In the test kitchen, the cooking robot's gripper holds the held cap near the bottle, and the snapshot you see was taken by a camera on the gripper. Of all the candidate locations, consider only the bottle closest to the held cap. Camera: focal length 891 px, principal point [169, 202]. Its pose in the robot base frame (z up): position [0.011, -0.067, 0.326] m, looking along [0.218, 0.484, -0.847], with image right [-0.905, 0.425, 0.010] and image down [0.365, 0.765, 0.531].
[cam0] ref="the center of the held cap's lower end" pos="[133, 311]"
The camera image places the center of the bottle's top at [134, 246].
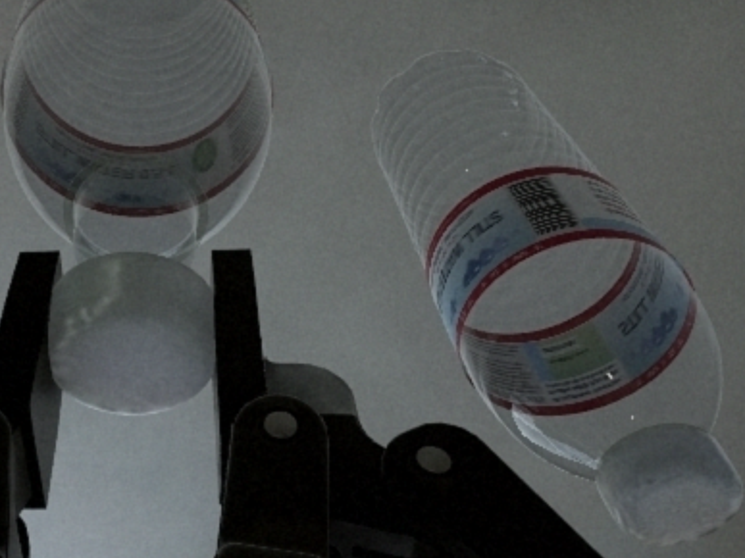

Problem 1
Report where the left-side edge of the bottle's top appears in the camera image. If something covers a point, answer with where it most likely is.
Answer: [71, 244]
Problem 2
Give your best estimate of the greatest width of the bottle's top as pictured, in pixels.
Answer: 124 px
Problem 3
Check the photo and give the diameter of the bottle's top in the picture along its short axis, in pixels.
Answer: 101 px
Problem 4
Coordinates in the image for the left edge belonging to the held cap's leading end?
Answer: [48, 308]
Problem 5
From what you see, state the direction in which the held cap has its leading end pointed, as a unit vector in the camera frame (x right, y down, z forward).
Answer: [0.00, -0.64, 0.77]
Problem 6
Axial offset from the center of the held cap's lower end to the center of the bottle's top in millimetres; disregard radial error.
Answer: 15.4 mm
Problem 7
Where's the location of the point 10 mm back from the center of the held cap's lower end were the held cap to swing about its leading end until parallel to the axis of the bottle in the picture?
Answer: [131, 351]
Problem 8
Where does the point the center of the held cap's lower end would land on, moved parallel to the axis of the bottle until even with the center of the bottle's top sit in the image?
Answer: [135, 258]
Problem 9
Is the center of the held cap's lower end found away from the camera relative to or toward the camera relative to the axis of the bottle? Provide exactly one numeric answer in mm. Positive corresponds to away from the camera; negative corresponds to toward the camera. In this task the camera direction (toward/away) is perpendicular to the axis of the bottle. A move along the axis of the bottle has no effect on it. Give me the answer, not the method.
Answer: 2.6
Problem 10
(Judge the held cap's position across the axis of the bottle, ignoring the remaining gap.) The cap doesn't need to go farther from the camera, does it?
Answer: No, it doesn't.
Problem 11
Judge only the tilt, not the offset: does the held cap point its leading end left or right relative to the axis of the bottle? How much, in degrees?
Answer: 0 degrees
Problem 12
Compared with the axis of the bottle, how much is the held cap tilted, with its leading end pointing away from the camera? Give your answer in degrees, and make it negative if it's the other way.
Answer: -7
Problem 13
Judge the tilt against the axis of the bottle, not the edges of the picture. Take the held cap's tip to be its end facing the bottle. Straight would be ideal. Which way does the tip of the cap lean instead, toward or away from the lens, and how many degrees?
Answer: Toward the lens, 7°
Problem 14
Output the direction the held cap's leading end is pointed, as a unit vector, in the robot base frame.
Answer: [-0.06, -0.11, -0.99]
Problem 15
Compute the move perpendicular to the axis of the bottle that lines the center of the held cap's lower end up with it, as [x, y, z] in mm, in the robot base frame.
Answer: [-1.0, -2.4, 0.0]
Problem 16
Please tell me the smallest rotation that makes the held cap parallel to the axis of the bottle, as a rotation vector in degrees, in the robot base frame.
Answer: [6, -4, 0]
